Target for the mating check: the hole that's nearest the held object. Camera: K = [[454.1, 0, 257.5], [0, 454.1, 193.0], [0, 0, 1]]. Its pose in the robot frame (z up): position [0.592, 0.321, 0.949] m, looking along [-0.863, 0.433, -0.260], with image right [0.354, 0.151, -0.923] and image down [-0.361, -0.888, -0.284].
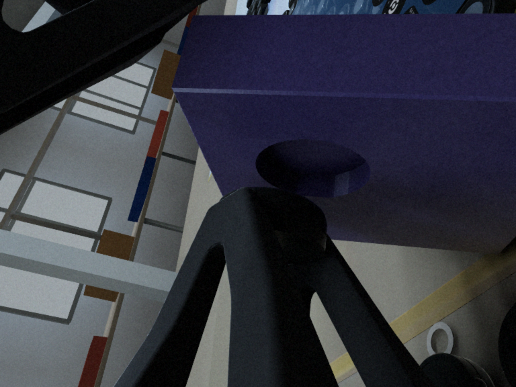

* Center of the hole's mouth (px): (311, 171)
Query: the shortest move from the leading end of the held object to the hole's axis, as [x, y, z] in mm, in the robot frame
[5.6, 0.0, -7.7]
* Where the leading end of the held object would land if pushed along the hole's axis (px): (277, 171)
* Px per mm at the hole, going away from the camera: 1.8
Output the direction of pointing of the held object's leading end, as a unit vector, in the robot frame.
[0.01, 1.00, 0.00]
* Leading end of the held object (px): (273, 204)
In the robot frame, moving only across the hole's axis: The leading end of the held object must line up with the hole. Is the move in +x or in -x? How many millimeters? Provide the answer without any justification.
+x, 5.6 mm
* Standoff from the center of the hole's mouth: 9.9 mm
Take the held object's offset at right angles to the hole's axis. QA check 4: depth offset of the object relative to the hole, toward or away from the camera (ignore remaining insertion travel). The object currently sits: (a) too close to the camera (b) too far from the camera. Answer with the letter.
b
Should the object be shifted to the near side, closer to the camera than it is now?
Yes
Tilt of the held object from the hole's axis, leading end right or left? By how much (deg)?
0 degrees
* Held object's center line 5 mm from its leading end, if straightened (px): (270, 221)
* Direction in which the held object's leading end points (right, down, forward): [0.16, -0.89, 0.42]
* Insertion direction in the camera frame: [0.15, -0.89, 0.43]
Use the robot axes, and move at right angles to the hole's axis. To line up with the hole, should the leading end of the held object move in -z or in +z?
-z
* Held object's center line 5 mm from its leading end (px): (270, 221)
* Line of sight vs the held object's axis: 66 degrees
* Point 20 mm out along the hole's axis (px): (304, 241)
